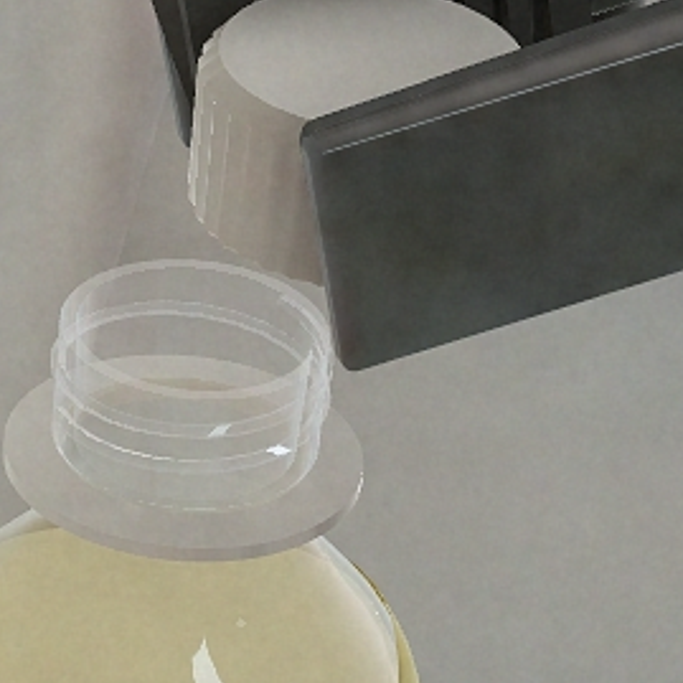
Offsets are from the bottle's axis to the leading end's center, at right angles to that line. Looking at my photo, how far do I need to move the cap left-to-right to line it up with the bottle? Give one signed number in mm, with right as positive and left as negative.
-13.6 mm
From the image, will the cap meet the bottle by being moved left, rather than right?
Yes
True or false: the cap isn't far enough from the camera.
True
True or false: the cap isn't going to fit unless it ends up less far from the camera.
False
